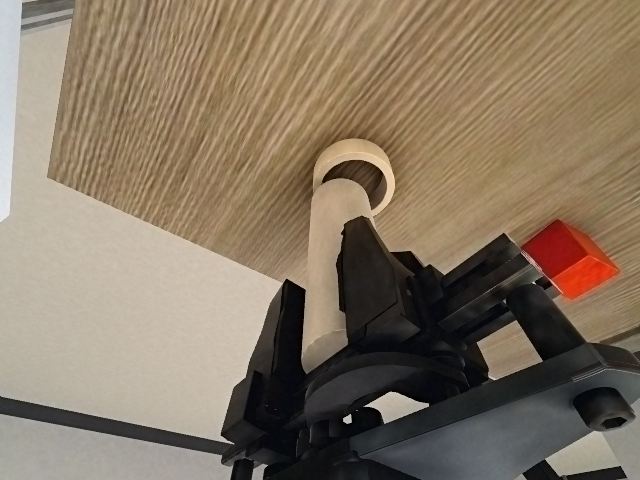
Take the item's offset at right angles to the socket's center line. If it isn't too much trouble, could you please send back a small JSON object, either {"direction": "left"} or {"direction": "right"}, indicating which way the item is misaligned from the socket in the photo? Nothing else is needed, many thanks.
{"direction": "left"}
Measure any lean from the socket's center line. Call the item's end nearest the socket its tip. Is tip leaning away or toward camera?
away
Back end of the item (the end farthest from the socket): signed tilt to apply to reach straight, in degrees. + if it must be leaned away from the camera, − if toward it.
7°
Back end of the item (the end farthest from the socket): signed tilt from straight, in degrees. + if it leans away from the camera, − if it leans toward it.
-7°
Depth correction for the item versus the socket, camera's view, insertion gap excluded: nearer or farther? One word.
nearer
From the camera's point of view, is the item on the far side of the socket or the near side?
The far side
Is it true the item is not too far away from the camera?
No
